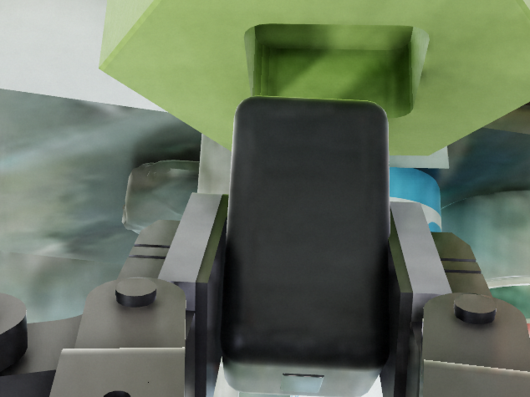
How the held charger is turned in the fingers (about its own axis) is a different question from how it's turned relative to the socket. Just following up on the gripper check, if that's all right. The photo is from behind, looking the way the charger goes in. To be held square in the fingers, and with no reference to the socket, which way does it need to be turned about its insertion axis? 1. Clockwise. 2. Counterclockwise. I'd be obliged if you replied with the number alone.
2
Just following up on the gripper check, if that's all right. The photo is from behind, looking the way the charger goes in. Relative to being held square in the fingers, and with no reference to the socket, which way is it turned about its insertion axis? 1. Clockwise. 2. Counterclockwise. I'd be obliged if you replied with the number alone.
1
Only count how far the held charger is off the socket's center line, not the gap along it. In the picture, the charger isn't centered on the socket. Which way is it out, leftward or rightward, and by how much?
Leftward, 4.3 mm
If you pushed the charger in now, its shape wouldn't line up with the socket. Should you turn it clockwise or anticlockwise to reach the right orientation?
Turn it anticlockwise.
